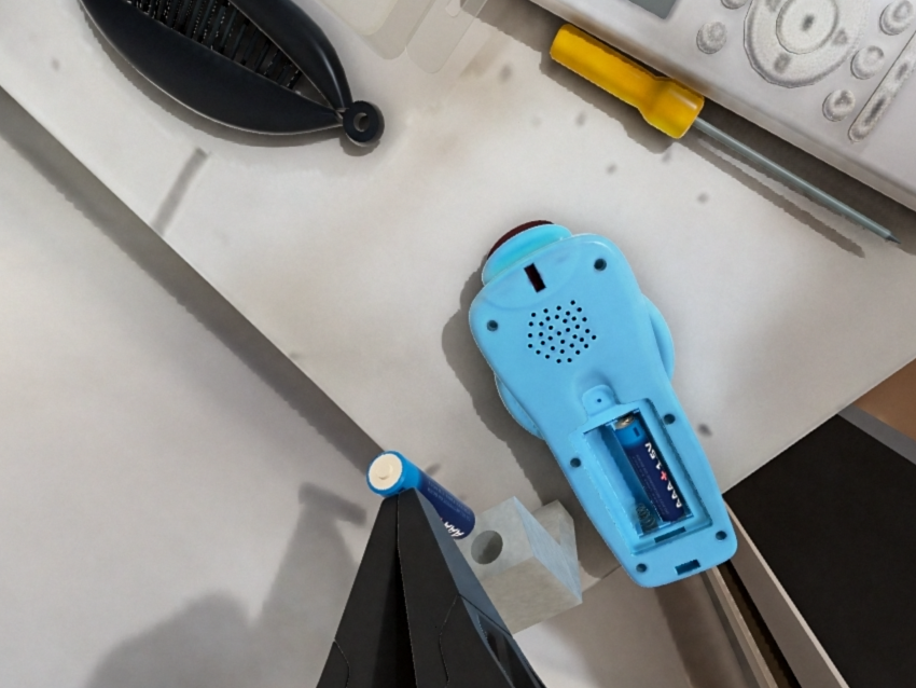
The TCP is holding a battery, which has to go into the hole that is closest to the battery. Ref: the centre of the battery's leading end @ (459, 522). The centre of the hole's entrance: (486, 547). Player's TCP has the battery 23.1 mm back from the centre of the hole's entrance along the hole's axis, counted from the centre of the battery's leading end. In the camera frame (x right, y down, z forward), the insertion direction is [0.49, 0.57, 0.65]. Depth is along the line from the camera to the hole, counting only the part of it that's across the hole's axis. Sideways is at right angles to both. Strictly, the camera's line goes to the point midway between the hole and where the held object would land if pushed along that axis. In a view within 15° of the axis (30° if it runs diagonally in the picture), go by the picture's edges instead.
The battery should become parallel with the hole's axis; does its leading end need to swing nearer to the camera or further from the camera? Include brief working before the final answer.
If it were straight, the battery would be seen about 41° from end-on
It's seen about 27° from end-on
Its back end leans 41 - 27 = 14° nearer to the camera, so its leading end points further from the camera
Final answer: Nearer
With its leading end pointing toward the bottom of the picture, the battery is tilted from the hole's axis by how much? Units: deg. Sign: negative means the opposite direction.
-3
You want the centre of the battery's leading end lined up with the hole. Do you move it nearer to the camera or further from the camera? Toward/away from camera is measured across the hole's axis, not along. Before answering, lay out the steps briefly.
Leading end at (459, 522), hole at (486, 547)
Gap along the axis ≈ 23.1 mm
Pushed straight in, it lands at (493, 552)
Its miss has a component of 9.1 px nearer to the camera
Scale that way ≈ 2.47 px/mm
Offset = 9.1 / 2.47 = 3.7 mm
Final answer: Further
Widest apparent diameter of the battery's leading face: 36 px
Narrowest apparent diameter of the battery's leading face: 32 px
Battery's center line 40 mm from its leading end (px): (396, 479)
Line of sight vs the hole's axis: 37°
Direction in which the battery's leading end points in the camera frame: [0.38, 0.43, 0.81]
